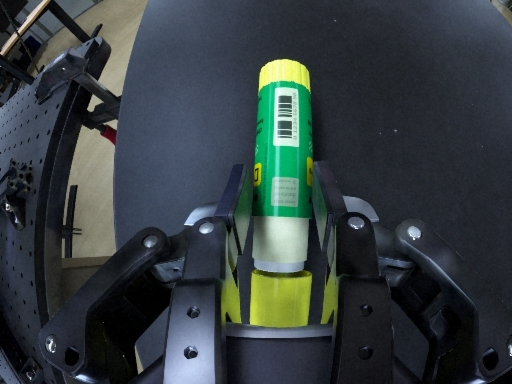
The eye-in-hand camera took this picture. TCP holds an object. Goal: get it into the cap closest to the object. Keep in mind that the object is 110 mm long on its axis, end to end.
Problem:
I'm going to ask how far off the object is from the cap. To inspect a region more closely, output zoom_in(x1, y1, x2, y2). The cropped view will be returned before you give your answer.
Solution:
zoom_in(200, 80, 420, 300)
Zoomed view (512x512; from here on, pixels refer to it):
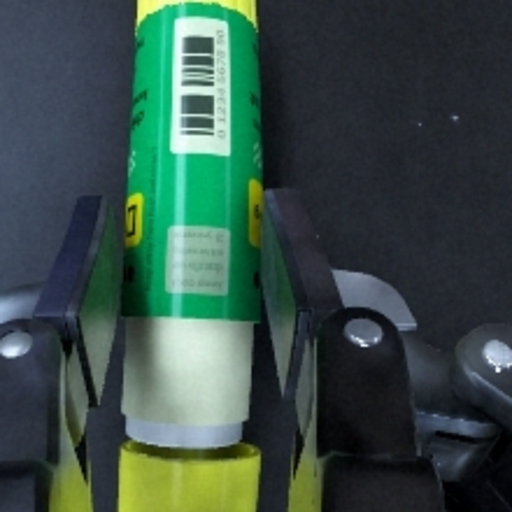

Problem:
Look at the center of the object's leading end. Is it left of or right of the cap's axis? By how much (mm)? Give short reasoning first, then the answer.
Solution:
Leading end at (183,436), cap at (190,447)
Gap along the axis ≈ 2.8 mm
Pushed straight in, it lands at (182,449)
Its miss has a component of 7.8 px left
Scale that way ≈ 4.62 px/mm
Offset = 7.8 / 4.62 = 1.7 mm
Answer: 1.7 mm left

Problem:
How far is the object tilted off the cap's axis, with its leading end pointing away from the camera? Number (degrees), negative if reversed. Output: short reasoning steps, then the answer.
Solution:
Leading end at (183,436)
50 mm back along its center line: (194,206)
If it were straight, that would be at (191,209)
The difference has a component of 2.9 px towards the camera
At about 1.3 px/mm, that's 2.9 / 1.3 = 2.2 mm
Its back end leans asin(2.2 / 50) = 3° that way, so its leading end points away from the camera
Answer: 3
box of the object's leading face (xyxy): [125, 426, 241, 449]
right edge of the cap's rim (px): (254,449)
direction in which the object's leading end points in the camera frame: [-0.05, 0.99, -0.14]
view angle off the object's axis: 79°
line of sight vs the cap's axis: 80°
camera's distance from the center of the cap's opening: 11.5 cm
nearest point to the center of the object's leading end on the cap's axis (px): (191,435)
